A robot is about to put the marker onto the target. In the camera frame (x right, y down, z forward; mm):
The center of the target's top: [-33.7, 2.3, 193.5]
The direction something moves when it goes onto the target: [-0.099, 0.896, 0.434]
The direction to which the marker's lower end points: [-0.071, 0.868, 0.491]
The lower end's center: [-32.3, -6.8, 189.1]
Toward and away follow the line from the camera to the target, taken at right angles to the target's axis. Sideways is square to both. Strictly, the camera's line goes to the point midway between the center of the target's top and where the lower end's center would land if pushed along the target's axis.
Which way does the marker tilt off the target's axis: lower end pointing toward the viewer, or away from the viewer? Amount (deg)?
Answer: away, 3°
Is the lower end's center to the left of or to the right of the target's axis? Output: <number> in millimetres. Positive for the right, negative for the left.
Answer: +0.4
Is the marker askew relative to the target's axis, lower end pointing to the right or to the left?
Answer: right
